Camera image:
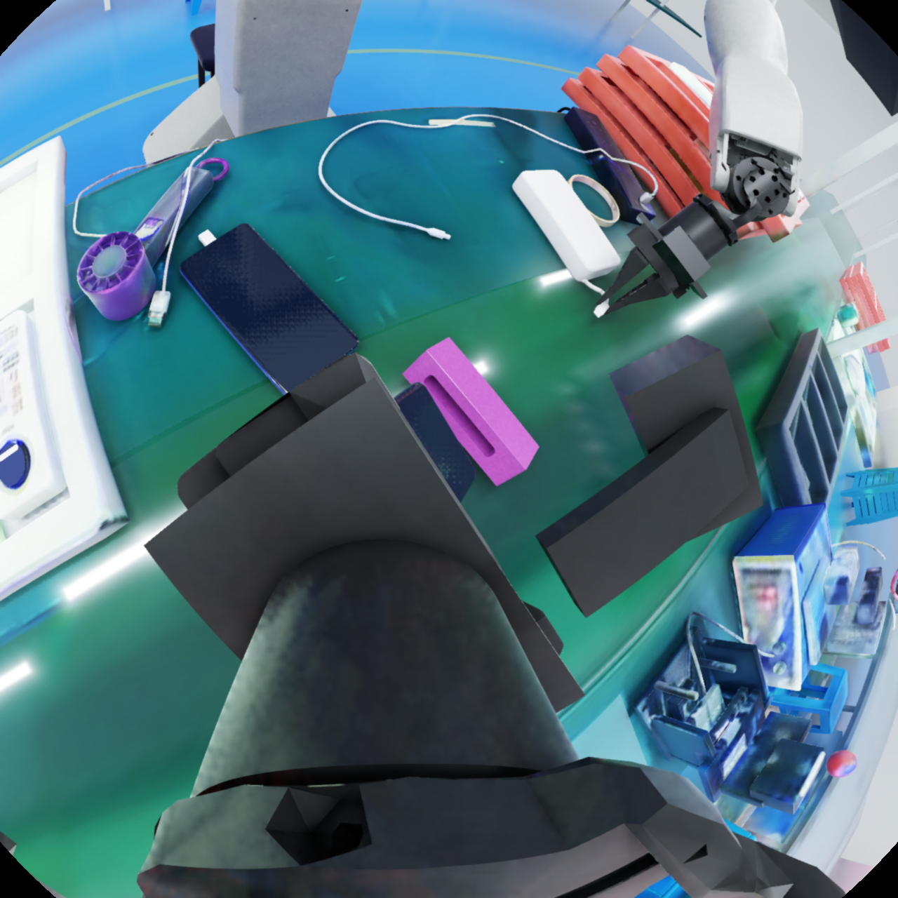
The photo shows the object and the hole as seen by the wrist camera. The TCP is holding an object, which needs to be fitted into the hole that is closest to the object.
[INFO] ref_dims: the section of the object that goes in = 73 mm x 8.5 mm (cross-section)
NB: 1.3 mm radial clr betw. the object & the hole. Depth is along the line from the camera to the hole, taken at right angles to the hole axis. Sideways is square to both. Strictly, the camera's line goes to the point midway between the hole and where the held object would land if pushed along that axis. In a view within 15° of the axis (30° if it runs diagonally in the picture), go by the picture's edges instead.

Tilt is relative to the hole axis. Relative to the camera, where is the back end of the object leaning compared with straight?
Toward the camera

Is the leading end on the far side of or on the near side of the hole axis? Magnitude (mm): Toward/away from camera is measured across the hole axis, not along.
Near side, 14.1 mm

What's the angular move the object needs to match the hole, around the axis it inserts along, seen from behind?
12 degrees counterclockwise

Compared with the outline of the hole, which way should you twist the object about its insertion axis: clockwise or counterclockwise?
Twist it counterclockwise.

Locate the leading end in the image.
[446, 429]

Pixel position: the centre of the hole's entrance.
[459, 416]

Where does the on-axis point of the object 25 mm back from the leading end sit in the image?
[431, 446]

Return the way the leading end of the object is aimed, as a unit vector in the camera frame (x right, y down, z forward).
[0.35, -0.44, 0.83]

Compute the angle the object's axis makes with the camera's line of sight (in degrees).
32°

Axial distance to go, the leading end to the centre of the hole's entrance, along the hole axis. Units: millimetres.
39.6 mm

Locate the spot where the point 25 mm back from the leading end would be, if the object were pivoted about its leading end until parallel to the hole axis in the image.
[427, 448]

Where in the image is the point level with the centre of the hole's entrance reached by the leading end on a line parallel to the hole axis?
[471, 405]

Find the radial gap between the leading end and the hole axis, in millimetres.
14.1 mm
